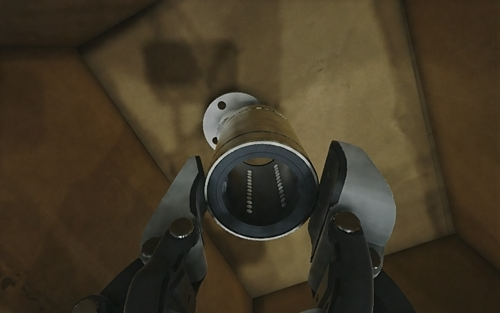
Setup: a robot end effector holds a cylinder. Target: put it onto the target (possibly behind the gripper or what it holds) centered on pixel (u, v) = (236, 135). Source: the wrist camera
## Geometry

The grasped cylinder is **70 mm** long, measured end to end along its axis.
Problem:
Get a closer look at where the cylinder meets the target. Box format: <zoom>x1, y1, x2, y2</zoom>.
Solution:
<zoom>210, 100, 380, 270</zoom>
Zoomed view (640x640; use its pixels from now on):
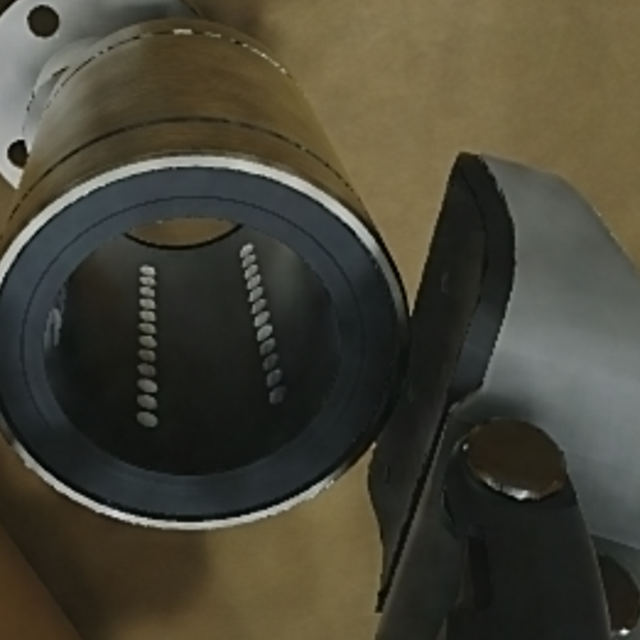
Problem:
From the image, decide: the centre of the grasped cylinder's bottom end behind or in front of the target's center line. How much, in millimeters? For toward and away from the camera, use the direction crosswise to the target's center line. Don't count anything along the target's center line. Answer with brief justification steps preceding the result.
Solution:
Leading end at [176, 156], target at [97, 133]
Gap along the axis ≈ 10.2 mm
Pushed straight on, it lands at [175, 138]
Its miss has a component of 1.6 px away from the viewer
Scale that way ≈ 4.92 px/mm
Offset = 1.6 / 4.92 = 0.3 mm
Answer: Behind, 0.3 mm
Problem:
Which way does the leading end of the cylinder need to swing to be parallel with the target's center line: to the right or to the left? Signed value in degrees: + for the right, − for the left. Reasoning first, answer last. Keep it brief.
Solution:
Leading end at [176, 156]
50 mm back along its center line: [186, 280]
If it were straight, that would be at [186, 284]
The difference has a component of 0.6 px to the left
At about 7.35 px/mm, that's 0.6 / 7.35 = 0.1 mm
Its rear end leans asin(0.1 / 50) = 0° that way
Answer: 0
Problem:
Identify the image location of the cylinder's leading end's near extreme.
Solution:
[184, 17]
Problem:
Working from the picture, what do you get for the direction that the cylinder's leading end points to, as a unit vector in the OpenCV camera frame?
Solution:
[0.00, -0.39, 0.92]
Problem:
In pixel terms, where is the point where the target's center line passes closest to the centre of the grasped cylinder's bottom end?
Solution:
[94, 151]
